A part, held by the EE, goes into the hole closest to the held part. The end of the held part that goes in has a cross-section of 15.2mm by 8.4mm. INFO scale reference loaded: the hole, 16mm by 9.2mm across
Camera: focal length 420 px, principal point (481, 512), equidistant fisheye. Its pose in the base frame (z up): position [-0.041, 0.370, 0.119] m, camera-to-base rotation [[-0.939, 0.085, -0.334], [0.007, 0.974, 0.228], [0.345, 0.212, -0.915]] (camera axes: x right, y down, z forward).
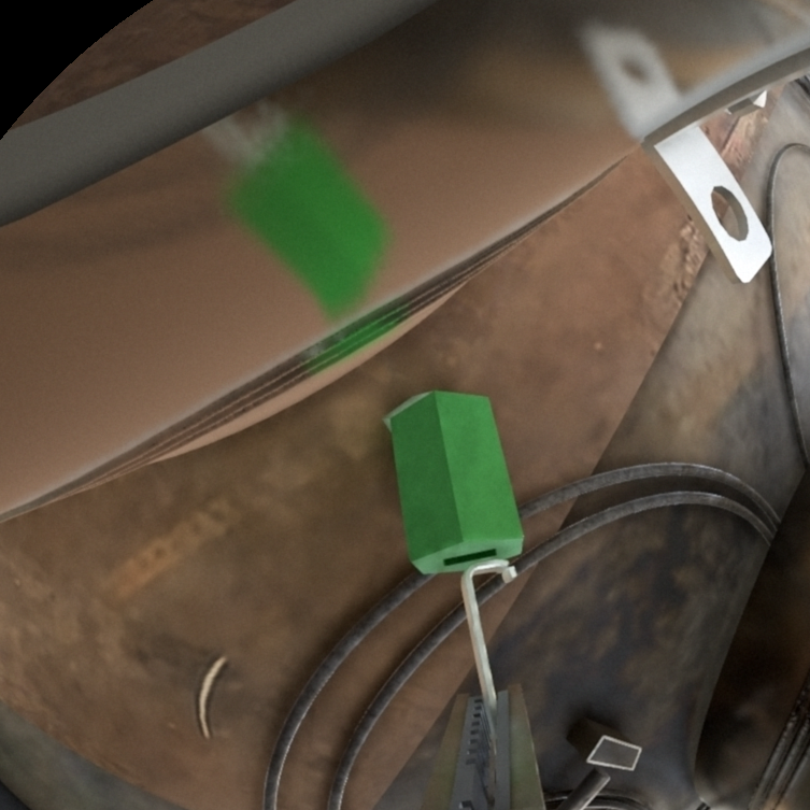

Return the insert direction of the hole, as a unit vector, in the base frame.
[0.00, -0.82, -0.57]
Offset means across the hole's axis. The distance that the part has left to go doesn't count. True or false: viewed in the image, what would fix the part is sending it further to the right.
False
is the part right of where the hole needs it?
yes
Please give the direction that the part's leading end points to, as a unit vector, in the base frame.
[0.00, -0.83, -0.56]
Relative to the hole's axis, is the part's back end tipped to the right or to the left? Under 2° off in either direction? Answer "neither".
neither
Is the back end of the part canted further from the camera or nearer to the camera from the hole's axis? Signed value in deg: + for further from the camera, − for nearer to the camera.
0.6
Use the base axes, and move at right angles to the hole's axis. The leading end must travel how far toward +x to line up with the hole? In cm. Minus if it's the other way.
0.40
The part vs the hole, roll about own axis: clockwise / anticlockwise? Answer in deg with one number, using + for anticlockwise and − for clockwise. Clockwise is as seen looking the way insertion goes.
-11.8
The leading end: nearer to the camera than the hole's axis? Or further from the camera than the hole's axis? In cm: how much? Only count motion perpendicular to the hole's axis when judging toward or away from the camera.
further, 0.04 cm
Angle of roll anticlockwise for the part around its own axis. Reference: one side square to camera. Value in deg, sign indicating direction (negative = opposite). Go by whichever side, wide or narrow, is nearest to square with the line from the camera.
-11.4
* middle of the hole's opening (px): (469, 557)
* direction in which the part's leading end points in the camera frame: [-0.19, -0.93, 0.32]
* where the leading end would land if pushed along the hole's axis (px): (483, 555)
